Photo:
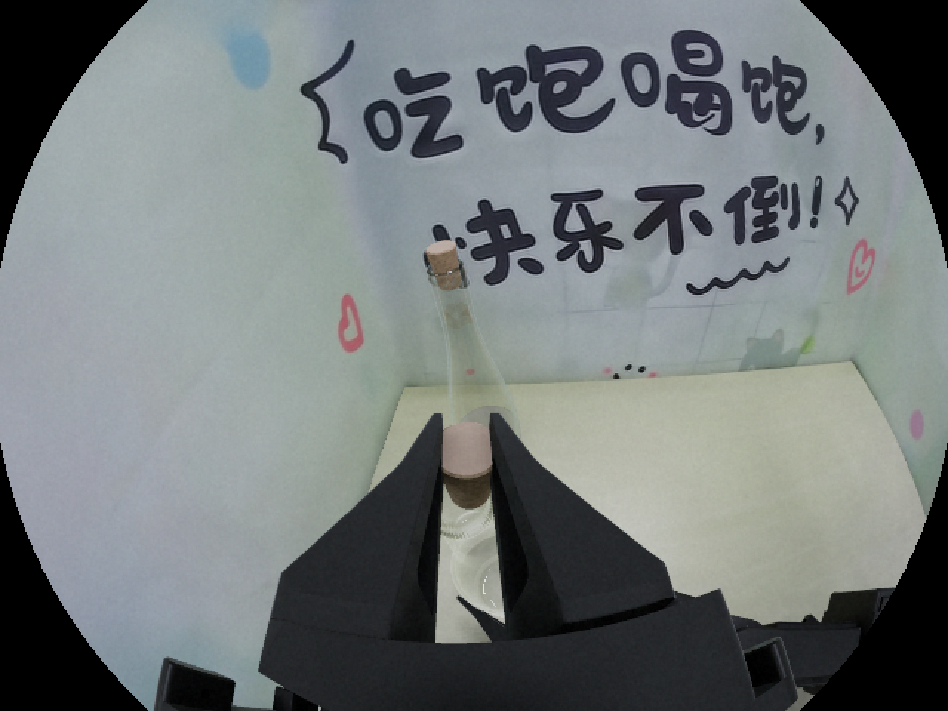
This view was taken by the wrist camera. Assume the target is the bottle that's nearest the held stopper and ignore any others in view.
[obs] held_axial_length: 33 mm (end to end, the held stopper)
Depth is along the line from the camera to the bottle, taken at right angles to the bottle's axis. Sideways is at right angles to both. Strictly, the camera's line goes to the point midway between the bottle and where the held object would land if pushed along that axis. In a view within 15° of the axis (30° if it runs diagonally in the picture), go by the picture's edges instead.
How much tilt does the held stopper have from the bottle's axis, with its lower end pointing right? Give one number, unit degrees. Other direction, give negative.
-9
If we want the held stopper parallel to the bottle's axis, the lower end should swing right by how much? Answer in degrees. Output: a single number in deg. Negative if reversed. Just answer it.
9
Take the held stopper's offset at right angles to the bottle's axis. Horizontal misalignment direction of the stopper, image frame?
right
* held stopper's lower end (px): [469, 491]
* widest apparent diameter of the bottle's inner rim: 52 px
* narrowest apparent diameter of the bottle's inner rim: 46 px
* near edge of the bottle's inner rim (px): [464, 517]
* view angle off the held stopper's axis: 26 deg
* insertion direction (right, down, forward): [0.18, 0.73, 0.66]
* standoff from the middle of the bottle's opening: 3 mm
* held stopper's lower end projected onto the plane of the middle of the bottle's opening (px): [470, 494]
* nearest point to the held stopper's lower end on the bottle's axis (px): [452, 493]
